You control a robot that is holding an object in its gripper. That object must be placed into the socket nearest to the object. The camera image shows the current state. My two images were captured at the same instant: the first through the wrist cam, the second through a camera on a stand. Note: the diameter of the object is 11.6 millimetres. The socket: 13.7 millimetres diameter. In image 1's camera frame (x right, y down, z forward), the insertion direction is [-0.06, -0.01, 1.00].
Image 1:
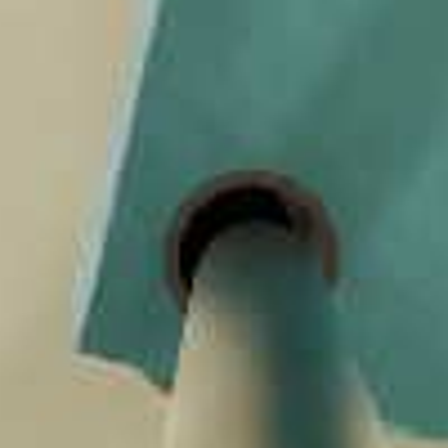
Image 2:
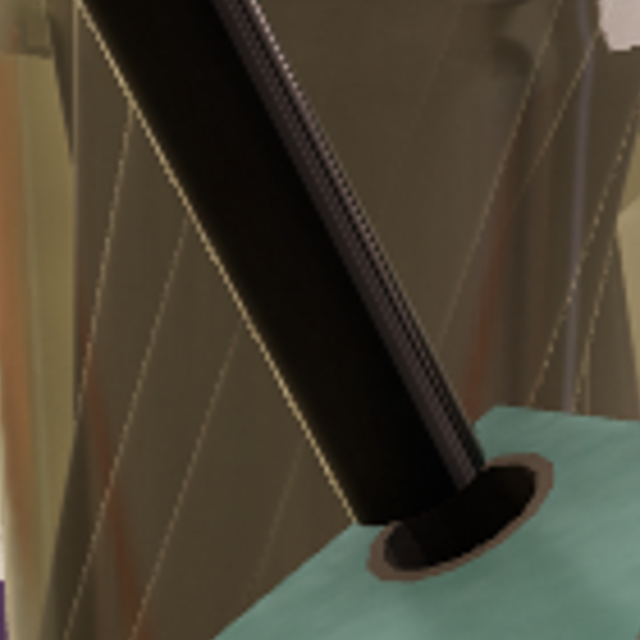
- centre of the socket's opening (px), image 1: (251, 258)
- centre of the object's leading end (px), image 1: (258, 283)
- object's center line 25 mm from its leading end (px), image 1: (260, 308)
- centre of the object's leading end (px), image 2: (419, 486)
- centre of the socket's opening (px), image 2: (459, 516)
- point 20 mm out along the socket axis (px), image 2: (335, 302)
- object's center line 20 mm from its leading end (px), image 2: (303, 262)
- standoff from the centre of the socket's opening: 0.3 cm
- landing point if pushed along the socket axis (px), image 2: (438, 519)
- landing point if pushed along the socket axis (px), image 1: (255, 281)
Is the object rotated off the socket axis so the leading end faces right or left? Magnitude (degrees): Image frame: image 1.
4.4° right
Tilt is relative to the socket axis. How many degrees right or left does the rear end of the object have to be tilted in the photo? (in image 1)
4.4° right.
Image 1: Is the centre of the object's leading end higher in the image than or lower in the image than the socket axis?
lower
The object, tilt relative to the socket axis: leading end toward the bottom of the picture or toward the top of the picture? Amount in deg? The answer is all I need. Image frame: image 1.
0.9° up
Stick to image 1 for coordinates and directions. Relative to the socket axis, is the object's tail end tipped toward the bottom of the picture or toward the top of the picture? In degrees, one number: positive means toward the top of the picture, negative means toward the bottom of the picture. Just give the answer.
-0.9
